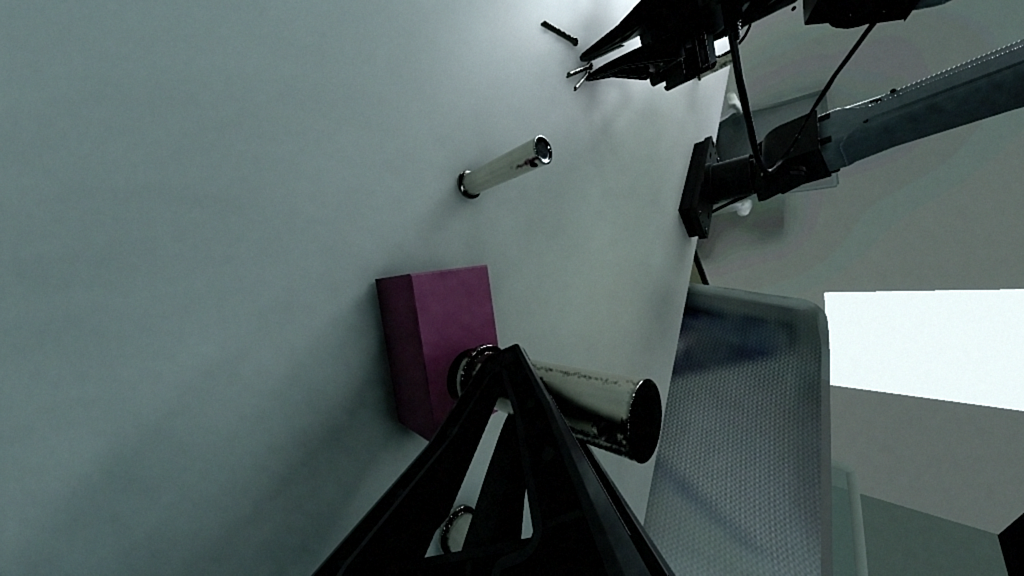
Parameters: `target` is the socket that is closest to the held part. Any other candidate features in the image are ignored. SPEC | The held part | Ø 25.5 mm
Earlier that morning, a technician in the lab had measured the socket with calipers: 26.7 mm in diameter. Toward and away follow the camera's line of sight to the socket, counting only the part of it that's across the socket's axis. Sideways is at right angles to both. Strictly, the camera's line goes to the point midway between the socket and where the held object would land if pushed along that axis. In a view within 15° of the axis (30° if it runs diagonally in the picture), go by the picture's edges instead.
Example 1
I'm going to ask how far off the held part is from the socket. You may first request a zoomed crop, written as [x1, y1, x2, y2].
[330, 190, 680, 540]
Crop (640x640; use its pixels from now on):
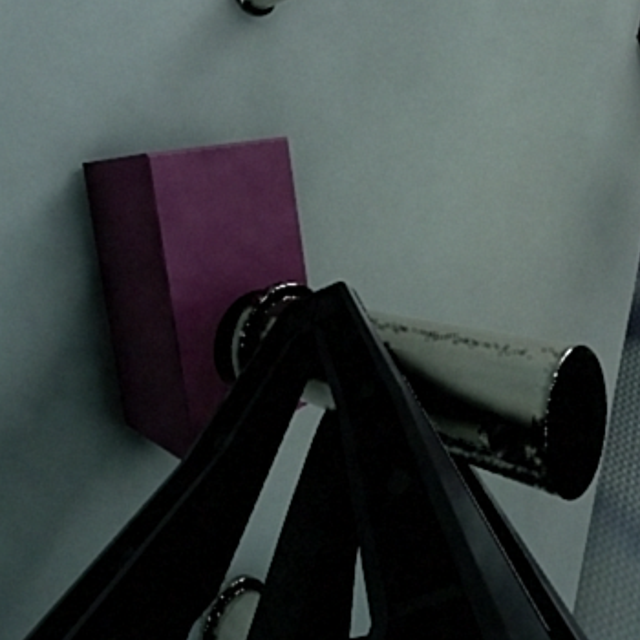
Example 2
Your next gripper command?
Shift the held part 1.4 mm toward the bottom of the picture and 12.7 mm to the far side. Then slide it straight in.
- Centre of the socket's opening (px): [258, 341]
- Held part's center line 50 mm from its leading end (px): [483, 395]
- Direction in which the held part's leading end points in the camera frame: [-0.69, 0.04, 0.72]
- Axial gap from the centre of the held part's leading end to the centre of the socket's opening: 23.3 mm
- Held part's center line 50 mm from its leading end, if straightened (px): [484, 396]
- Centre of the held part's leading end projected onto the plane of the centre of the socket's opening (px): [220, 324]
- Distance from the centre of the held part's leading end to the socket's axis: 12.8 mm
